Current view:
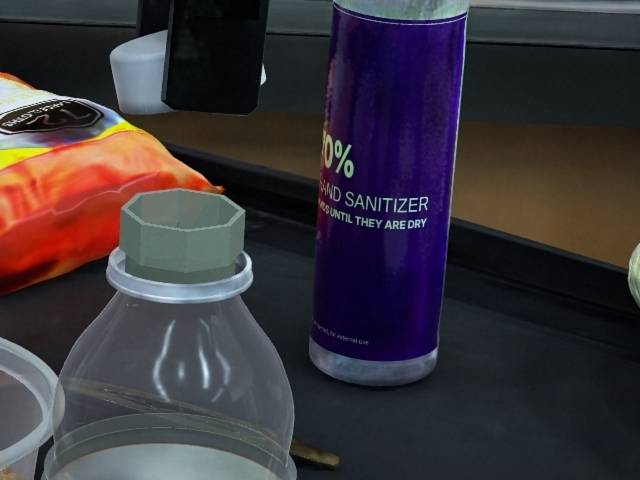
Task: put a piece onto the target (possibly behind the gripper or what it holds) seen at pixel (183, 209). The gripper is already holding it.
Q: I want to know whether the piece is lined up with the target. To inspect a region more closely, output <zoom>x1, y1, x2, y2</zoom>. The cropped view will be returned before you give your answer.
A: <zoom>70, 20, 310, 260</zoom>
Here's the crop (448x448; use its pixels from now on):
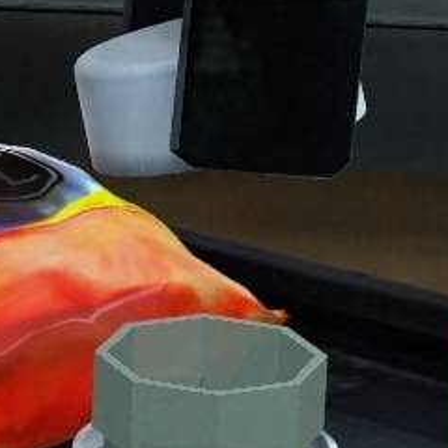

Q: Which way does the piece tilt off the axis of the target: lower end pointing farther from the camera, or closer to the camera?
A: Closer

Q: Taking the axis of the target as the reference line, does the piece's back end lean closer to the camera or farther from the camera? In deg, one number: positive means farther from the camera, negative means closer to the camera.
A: 6.7

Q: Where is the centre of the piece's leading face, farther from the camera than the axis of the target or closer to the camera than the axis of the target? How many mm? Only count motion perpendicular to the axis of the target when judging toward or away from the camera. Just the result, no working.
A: Farther, 1.3 mm

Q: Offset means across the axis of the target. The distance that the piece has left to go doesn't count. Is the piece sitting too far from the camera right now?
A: Yes

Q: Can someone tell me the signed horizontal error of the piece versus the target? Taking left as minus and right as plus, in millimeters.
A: +1.1 mm

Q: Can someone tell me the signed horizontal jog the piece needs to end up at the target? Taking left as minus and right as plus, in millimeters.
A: -1.1 mm
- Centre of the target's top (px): [212, 353]
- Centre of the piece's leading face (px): [230, 139]
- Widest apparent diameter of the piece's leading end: 279 px
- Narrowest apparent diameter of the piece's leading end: 50 px
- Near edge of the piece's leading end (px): [224, 167]
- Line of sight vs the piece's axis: 79.6°
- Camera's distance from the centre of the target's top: 56.0 cm
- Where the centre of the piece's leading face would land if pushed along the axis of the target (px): [220, 349]
